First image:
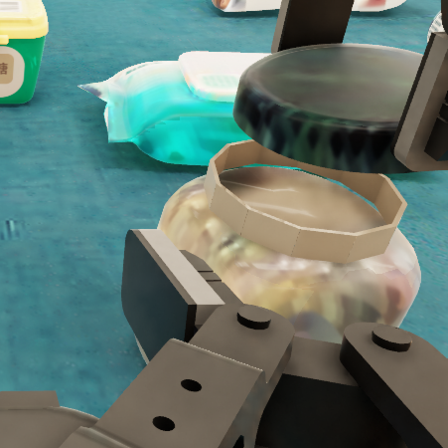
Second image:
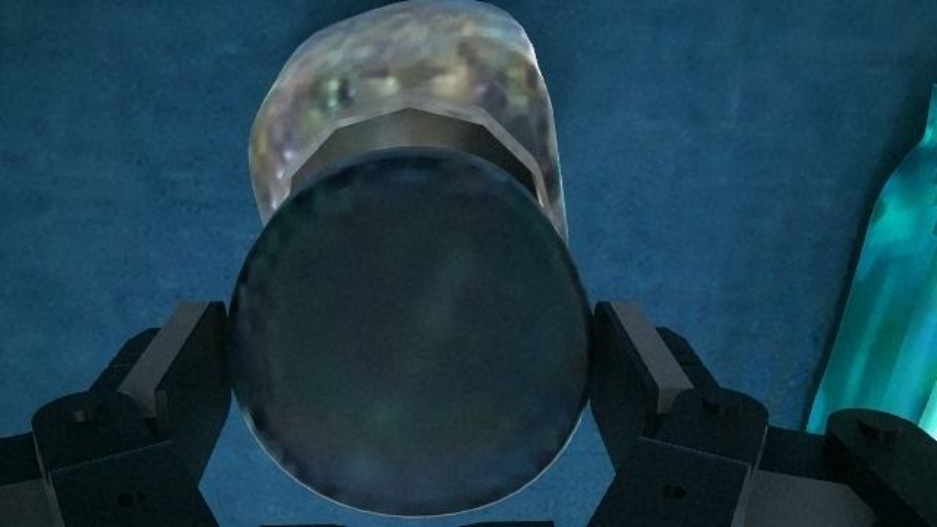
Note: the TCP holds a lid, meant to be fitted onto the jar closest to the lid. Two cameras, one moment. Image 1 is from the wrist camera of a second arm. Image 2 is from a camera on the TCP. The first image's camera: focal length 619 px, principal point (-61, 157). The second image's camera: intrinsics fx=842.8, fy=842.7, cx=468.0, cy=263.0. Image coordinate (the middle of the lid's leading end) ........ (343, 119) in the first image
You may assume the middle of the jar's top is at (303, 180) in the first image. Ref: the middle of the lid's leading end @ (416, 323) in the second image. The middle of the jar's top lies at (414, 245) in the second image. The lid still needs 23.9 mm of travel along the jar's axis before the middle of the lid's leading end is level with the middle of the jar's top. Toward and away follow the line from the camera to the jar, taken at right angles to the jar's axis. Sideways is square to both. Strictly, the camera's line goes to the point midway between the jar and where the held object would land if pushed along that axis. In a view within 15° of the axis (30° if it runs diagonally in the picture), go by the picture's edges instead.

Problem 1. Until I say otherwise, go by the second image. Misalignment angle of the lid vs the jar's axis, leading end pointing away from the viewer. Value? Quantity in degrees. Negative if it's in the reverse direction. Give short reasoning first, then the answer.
Leading end at (416, 323)
10 mm back along its center line: (416, 344)
If it were straight, that would be at (416, 348)
The difference has a component of 4.3 px toward the viewer
At about 5.0 px/mm, that's 4.3 / 5.0 = 0.9 mm
Its rear end leans asin(0.9 / 10) = 5° that way, so its leading end points away from the viewer
=> 5
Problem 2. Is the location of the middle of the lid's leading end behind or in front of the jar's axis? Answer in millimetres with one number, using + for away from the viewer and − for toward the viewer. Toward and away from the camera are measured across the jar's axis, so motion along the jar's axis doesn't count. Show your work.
The second image: leading end at (416, 323), jar at (414, 245)
The first image: leading end at (343, 119), jar at (303, 180)
Let g be the gap along the axis, d the offset away from the second image's camera, and s the offset to the right in the second image
s ≈ 0.5 mm
In the second image it looks 14.8 mm out along the axis: 0.35 g + 0.93 d = 14.8
In the first image it looks 23.0 mm out along the axis: 0.88 g + 0.28 d + 0.4 s = 23.0
Solving: g = 23.7 mm, d = 7.0 mm
=> 7.0
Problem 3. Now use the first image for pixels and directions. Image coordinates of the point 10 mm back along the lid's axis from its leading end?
(351, 92)
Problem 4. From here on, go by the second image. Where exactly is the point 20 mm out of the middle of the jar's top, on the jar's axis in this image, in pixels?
(414, 283)
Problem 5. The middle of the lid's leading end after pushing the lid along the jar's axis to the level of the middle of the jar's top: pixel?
(416, 274)
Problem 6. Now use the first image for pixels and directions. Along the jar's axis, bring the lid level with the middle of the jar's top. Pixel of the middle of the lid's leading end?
(321, 179)
